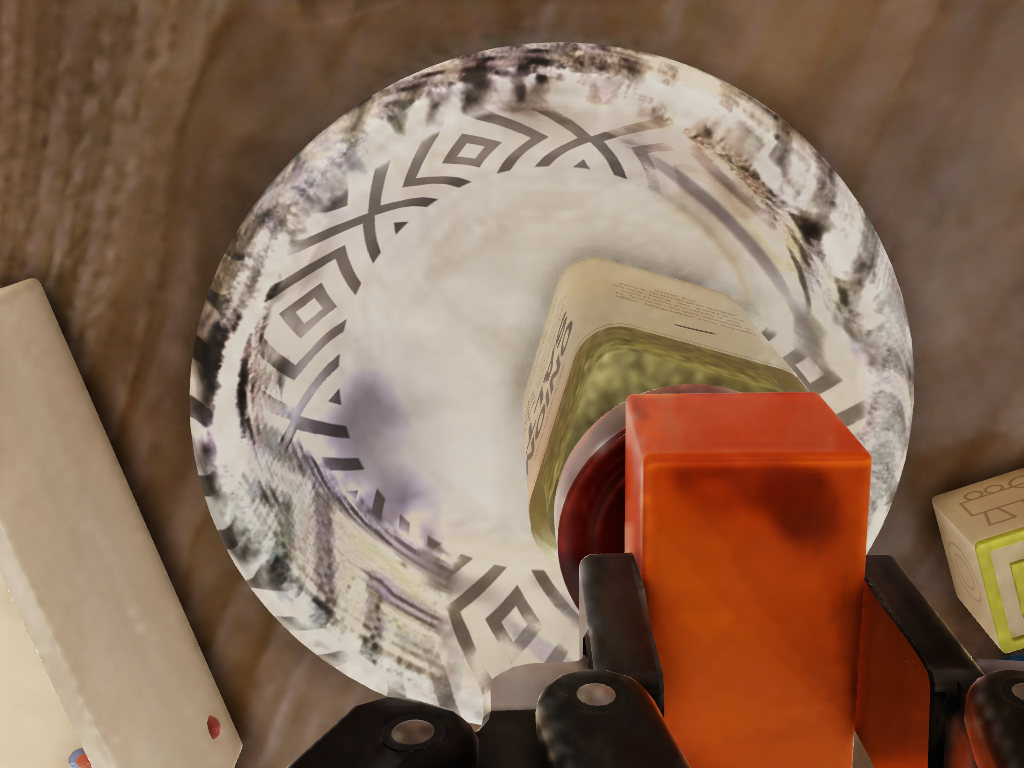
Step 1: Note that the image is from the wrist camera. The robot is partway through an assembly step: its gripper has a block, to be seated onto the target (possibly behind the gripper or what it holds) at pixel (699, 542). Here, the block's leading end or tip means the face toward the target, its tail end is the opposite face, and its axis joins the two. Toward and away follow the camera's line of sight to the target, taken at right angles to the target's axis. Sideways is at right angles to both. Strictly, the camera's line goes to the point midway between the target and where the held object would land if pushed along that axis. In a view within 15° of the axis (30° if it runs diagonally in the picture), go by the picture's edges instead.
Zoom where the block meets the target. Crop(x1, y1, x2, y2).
crop(420, 268, 920, 768)
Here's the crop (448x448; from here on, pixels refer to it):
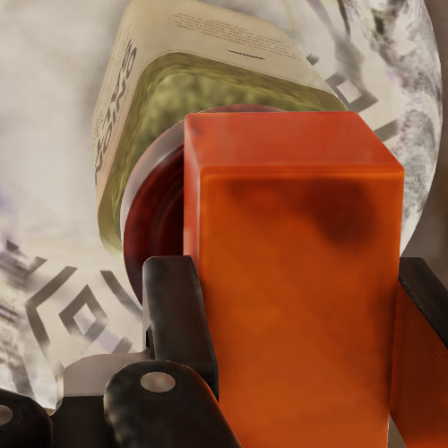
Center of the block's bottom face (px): (265, 277)
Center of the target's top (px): (250, 245)
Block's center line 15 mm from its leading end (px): (280, 317)
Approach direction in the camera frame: [0.00, -0.27, 0.96]
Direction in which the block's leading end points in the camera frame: [0.01, -0.27, 0.96]
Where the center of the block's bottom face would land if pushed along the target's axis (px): (264, 274)
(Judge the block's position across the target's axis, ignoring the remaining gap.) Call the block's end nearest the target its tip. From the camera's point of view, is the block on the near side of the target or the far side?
The far side.
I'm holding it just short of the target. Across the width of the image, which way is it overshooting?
To the right.
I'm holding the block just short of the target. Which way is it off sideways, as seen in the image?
Right.
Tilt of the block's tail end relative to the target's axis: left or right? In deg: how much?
0 degrees
